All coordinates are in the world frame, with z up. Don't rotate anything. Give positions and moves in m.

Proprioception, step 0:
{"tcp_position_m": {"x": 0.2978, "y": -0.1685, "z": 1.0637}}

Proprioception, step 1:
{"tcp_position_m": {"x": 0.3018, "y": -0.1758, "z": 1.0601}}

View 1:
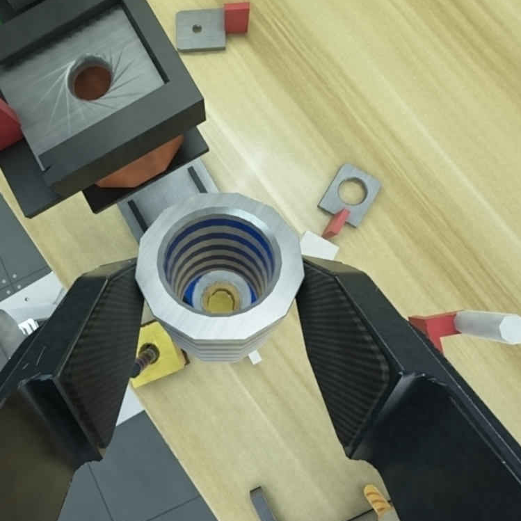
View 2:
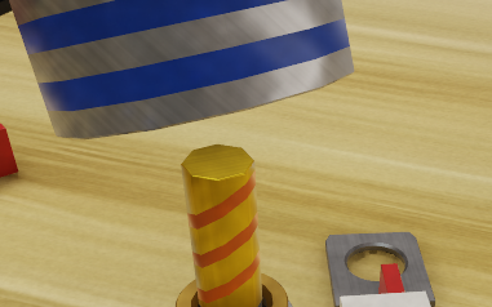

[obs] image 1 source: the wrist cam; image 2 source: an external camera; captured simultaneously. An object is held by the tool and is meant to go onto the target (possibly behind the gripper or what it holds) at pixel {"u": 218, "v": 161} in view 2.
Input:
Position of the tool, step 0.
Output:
{"x": 0.2978, "y": -0.1685, "z": 1.0637}
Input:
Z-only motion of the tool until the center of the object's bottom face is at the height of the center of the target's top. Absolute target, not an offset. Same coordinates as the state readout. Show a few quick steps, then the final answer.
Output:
Now at {"x": 0.3018, "y": -0.1758, "z": 1.0601}
Move by {"x": 0.0000, "y": 0.0000, "z": -0.0109}
x: 0.3018 + 0.0000 = 0.3018
y: -0.1758 + 0.0000 = -0.1758
z: 1.0601 - 0.0109 = 1.0492
Answer: {"x": 0.3018, "y": -0.1758, "z": 1.0492}
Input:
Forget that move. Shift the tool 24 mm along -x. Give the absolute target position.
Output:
{"x": 0.2778, "y": -0.1758, "z": 1.0601}
